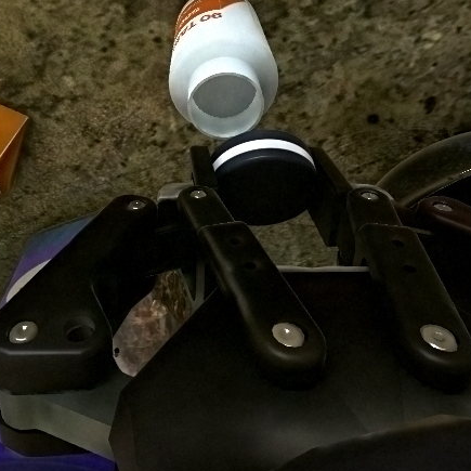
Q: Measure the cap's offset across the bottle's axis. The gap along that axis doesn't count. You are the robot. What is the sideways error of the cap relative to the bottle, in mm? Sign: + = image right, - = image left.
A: +9.2 mm
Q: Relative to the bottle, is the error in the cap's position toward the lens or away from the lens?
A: Away from the lens
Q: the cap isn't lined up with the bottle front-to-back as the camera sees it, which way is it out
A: back, away from the camera
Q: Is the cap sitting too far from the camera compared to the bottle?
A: Yes
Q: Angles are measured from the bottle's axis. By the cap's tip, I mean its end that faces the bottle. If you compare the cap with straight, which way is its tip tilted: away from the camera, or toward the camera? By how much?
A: Toward the camera, 12 degrees
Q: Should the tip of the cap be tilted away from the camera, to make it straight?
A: Yes
